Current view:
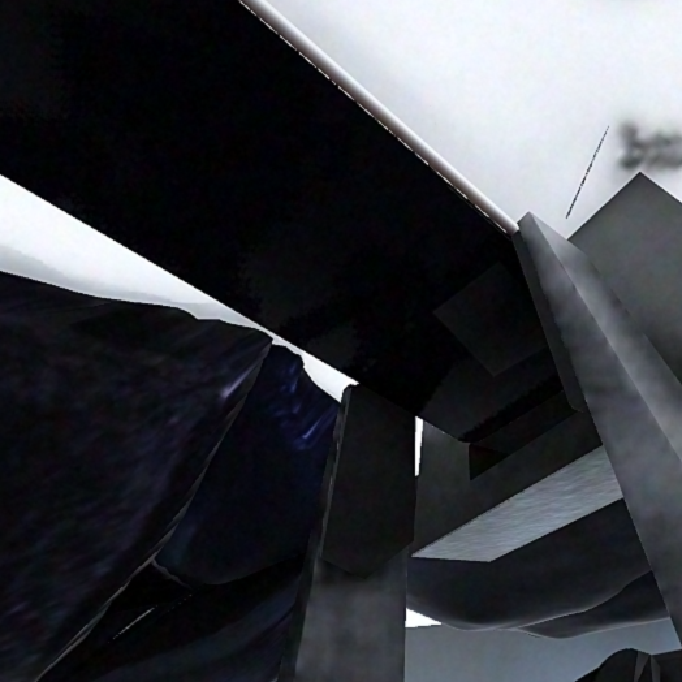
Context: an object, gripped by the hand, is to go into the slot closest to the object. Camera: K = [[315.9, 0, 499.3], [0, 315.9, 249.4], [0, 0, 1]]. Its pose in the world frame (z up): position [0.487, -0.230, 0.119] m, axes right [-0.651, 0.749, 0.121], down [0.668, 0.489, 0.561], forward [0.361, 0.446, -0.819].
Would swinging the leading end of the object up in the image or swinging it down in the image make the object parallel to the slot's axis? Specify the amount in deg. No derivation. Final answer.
10 deg up
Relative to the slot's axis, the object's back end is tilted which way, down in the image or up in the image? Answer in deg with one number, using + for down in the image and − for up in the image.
-10
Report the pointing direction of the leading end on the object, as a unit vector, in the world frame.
[0.03, 0.98, 0.21]
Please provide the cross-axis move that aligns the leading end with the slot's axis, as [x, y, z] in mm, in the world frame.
[6.3, 0.0, 5.4]
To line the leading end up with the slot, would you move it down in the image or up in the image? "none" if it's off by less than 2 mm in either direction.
down
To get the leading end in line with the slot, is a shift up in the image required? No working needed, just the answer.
no
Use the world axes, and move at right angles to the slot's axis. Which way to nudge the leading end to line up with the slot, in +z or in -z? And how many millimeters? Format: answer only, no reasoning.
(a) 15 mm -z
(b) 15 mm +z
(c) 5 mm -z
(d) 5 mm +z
d
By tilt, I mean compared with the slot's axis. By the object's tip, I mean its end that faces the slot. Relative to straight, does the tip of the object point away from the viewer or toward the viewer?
toward
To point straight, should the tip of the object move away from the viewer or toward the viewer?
away
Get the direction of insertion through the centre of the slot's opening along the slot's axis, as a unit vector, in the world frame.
[0.00, 1.00, 0.00]
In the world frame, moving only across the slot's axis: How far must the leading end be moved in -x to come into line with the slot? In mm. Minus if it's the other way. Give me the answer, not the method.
-6
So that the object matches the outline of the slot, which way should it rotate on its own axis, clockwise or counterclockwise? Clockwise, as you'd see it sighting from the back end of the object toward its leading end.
counterclockwise
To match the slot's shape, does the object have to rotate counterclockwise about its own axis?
yes
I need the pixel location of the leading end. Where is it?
(541, 389)
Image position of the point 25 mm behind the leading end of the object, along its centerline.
(486, 350)
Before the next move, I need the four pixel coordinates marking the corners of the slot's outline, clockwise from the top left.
(468, 444), (615, 338), (634, 374), (469, 481)
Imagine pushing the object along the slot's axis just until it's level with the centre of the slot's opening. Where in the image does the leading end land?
(546, 391)
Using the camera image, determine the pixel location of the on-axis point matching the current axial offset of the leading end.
(531, 413)
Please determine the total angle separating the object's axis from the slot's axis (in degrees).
12
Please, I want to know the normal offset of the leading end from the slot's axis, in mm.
8
